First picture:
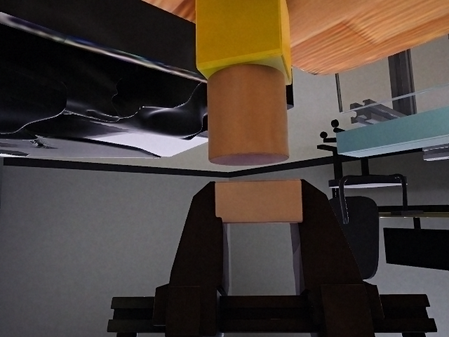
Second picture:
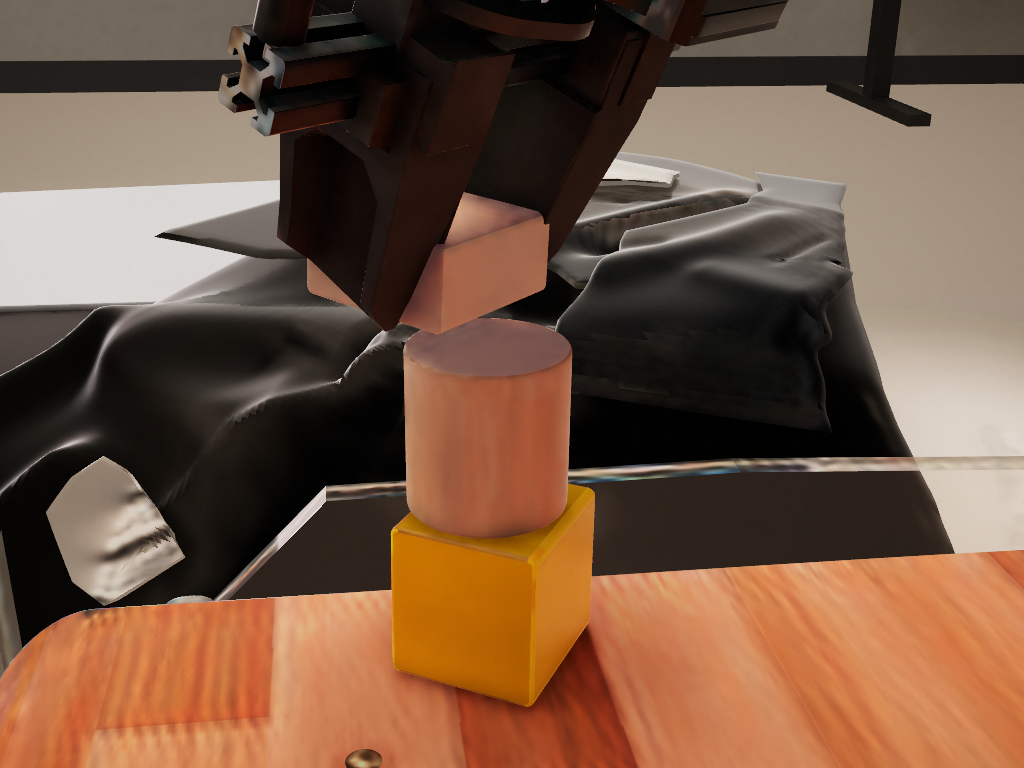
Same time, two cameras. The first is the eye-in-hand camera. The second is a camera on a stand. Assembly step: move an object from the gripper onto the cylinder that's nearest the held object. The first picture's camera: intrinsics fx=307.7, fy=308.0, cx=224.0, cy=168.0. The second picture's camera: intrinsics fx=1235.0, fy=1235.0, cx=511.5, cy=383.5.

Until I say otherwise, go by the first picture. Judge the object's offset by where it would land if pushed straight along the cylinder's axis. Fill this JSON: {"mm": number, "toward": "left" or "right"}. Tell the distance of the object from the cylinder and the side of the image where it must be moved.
{"mm": 3, "toward": "left"}
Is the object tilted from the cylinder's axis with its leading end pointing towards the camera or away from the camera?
away
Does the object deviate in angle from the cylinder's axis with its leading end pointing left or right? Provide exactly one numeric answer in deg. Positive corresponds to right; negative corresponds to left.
0
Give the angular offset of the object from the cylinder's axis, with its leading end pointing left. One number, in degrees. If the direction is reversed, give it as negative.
0
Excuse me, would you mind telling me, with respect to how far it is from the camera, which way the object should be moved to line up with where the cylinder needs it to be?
Nearer the camera
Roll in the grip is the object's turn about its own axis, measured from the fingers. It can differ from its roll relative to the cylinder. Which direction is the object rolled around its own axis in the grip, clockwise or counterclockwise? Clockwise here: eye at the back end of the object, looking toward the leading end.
counterclockwise
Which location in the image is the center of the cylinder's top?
(248, 160)
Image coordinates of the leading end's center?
(257, 184)
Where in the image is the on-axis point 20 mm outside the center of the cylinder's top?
(250, 216)
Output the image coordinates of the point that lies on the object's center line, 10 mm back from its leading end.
(258, 210)
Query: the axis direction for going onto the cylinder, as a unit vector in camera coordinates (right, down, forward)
[-0.02, -0.99, 0.13]
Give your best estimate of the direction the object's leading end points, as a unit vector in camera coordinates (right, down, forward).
[-0.01, -0.99, 0.17]
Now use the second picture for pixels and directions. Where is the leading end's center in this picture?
(427, 292)
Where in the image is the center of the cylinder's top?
(487, 344)
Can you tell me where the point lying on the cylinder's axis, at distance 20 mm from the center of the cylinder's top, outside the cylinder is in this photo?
(488, 231)
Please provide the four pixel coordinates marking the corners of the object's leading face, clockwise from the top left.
(304, 292), (417, 254), (547, 291), (440, 337)
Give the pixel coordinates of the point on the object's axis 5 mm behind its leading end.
(428, 264)
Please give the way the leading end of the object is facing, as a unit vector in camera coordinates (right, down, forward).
[-0.05, 0.91, 0.40]
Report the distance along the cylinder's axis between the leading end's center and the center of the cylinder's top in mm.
8 mm
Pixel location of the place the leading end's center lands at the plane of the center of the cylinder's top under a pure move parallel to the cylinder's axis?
(428, 336)
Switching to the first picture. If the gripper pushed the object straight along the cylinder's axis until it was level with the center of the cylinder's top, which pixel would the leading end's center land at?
(256, 164)
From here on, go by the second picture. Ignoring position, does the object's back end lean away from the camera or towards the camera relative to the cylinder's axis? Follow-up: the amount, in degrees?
towards, 1°
